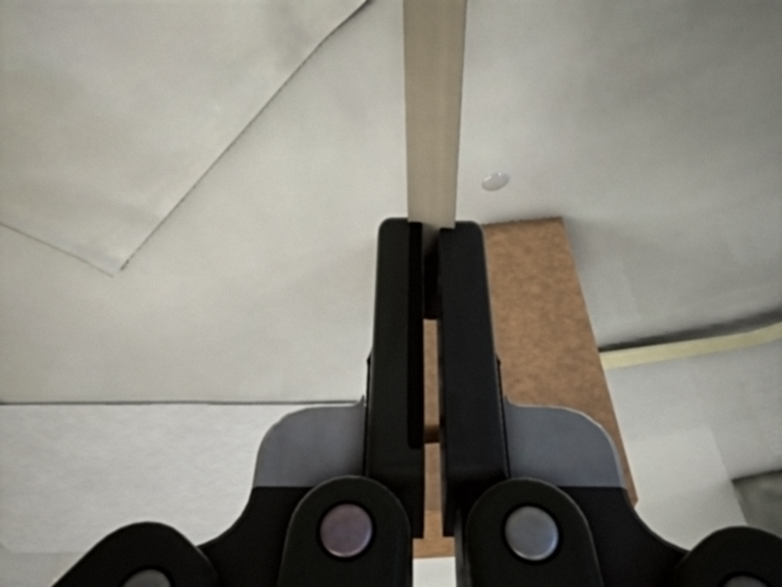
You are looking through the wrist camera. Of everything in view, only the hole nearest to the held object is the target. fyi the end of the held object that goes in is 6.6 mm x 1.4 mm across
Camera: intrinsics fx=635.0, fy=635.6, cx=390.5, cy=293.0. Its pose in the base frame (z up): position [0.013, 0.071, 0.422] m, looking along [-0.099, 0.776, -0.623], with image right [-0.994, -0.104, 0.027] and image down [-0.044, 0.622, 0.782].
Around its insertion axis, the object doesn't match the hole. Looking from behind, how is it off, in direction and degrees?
Clockwise by 9°
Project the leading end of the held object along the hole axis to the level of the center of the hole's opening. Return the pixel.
[445, 448]
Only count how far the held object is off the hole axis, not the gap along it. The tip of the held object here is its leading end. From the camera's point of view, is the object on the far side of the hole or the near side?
The near side
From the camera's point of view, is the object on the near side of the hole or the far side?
The near side.
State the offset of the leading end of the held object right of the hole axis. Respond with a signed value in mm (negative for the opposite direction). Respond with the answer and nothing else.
1.0
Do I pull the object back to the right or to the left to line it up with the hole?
left
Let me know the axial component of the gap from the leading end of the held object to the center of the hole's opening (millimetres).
50.5 mm
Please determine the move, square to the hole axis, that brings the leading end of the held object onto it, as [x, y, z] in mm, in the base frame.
[1.1, 0.3, -4.2]
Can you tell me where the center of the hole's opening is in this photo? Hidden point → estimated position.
[438, 431]
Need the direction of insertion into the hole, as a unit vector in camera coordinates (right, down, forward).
[0.12, 0.62, 0.78]
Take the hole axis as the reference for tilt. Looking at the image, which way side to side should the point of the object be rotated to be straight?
Right
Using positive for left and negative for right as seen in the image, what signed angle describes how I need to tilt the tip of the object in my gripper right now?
-5°
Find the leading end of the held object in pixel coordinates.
[430, 317]
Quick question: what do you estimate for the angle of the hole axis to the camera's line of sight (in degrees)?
26°
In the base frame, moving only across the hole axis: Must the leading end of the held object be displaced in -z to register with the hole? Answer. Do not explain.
Yes
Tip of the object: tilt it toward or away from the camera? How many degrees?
Away, 3°
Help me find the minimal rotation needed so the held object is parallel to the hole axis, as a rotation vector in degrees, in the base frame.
[-3, -1, 5]
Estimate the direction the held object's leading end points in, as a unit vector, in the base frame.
[-0.14, 0.99, 0.06]
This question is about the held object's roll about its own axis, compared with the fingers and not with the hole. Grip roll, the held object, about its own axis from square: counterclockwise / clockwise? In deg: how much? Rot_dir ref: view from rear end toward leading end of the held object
Clockwise, 6°
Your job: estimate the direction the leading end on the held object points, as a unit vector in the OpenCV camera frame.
[0.03, 0.66, 0.75]
